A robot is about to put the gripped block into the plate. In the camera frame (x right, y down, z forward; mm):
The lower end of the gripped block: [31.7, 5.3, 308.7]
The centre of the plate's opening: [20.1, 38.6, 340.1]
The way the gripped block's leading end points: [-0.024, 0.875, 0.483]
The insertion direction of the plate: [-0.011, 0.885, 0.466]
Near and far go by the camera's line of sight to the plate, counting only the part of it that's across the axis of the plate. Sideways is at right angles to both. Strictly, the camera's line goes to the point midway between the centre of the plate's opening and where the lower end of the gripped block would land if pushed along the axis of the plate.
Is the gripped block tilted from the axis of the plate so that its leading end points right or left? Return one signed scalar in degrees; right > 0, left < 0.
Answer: -1
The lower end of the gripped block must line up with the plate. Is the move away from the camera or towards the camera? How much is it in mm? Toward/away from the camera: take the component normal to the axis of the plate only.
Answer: Away, 11.1 mm
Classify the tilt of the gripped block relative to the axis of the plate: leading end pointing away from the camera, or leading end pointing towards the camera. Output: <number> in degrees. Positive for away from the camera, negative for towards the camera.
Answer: 1
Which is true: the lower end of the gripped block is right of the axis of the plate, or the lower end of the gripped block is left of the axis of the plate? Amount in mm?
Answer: Right, 12.3 mm
